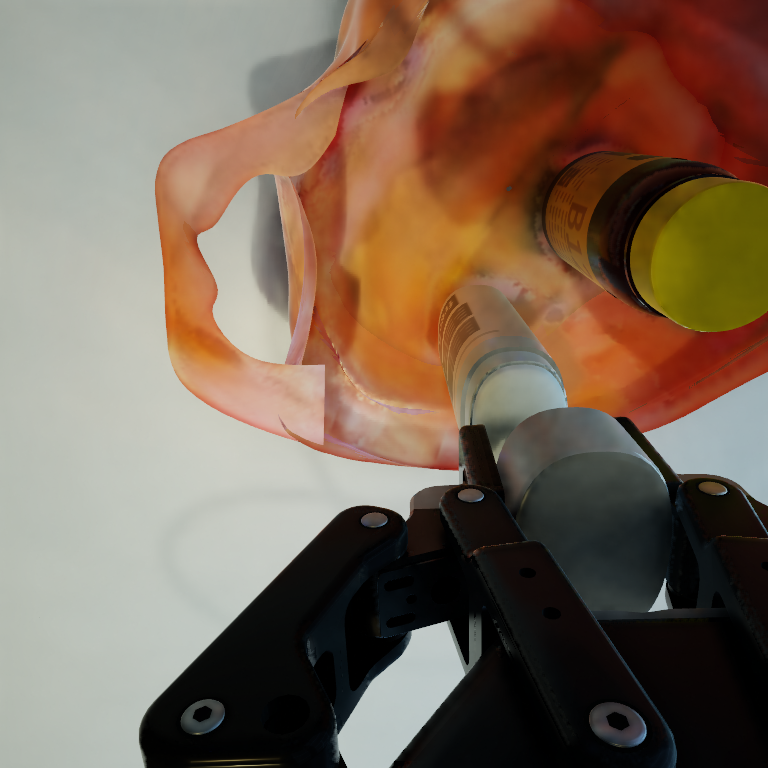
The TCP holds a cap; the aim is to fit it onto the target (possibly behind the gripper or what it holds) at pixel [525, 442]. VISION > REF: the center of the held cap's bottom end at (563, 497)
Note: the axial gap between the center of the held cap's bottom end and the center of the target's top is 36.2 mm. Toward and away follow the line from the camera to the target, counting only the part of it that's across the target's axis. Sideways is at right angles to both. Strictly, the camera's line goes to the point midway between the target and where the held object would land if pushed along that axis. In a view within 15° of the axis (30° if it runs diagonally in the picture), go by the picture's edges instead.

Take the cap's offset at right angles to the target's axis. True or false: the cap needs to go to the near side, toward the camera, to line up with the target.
False

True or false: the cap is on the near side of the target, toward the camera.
True

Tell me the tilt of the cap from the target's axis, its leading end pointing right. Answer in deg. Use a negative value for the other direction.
0

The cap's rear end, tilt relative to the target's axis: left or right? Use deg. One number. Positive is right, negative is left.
0

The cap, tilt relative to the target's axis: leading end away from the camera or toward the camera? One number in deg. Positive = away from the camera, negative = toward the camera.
1

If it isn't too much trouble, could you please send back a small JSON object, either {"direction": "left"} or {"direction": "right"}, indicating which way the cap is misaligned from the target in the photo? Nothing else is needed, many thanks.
{"direction": "right"}

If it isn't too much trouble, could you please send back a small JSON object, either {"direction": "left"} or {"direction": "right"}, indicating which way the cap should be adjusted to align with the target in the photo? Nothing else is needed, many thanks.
{"direction": "left"}
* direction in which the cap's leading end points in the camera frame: [0.00, -0.34, 0.94]
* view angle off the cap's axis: 33°
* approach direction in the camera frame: [-0.01, -0.35, 0.94]
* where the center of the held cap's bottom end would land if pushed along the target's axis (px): (528, 429)
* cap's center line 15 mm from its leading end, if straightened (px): (583, 536)
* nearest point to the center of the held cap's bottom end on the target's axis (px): (559, 512)
